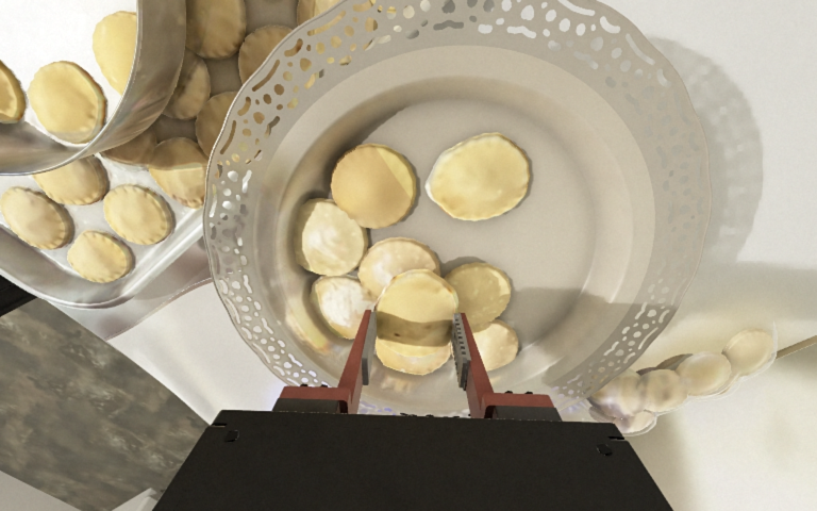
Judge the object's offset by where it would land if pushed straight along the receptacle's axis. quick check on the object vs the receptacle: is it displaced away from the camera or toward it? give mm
away from the camera, 22.6 mm
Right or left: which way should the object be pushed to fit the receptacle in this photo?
It should be pushed to the right.
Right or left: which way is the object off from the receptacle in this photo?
It's off to the left.
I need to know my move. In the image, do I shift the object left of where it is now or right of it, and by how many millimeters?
Right of it, 36.5 mm
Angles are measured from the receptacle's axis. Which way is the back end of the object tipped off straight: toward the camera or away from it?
The back end is tipped toward the camera.
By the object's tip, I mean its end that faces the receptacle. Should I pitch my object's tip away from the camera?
No.
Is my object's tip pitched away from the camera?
Yes.
